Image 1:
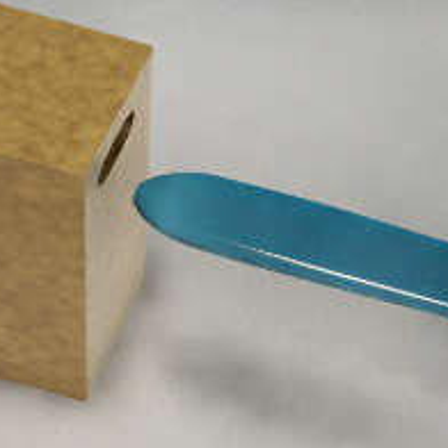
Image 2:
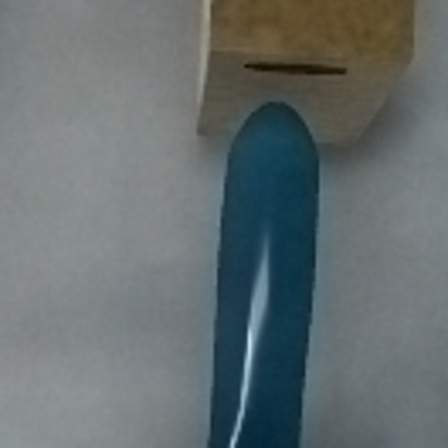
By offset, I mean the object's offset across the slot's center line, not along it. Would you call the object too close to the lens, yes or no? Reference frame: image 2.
No

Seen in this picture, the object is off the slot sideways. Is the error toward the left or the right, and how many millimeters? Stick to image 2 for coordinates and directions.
Toward the left, 2.4 mm

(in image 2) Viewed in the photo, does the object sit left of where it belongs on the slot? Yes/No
Yes
